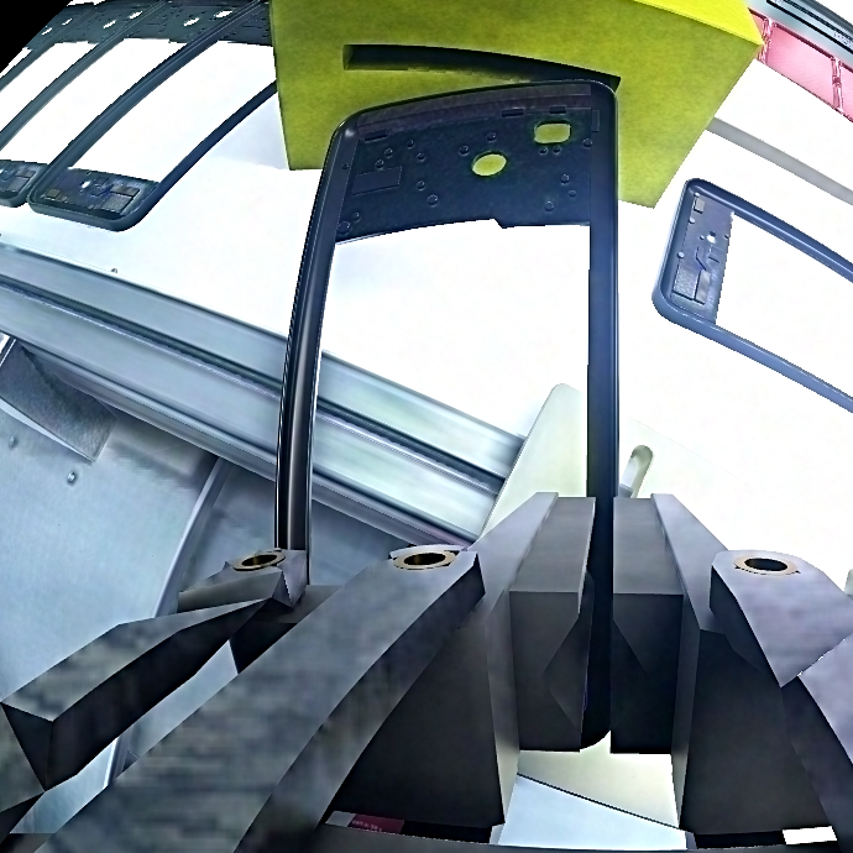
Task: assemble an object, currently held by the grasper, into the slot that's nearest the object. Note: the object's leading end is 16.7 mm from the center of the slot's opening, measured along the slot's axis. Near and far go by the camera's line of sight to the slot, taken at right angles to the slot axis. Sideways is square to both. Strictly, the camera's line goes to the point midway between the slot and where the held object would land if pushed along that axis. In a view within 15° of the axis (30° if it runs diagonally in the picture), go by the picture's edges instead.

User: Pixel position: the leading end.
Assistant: (471, 95)
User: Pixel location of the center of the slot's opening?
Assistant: (480, 64)
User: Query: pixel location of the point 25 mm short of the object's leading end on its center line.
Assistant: (461, 154)
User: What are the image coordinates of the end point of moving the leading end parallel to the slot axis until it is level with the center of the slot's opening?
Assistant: (479, 68)
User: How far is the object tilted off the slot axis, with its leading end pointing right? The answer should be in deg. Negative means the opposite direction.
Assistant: -3.2
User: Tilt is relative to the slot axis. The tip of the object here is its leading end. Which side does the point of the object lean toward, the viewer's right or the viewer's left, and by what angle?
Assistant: The viewer's left, 3.2°
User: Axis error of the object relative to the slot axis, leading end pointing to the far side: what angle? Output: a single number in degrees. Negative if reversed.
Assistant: -9.6
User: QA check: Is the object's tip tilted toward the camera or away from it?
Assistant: The tip is tilted 9.6° toward the camera.
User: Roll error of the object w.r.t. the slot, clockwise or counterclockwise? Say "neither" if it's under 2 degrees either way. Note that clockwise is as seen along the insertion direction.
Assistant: counterclockwise
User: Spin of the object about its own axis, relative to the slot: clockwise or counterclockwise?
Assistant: counterclockwise
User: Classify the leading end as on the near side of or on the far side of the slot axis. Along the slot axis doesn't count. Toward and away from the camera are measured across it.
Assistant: far side
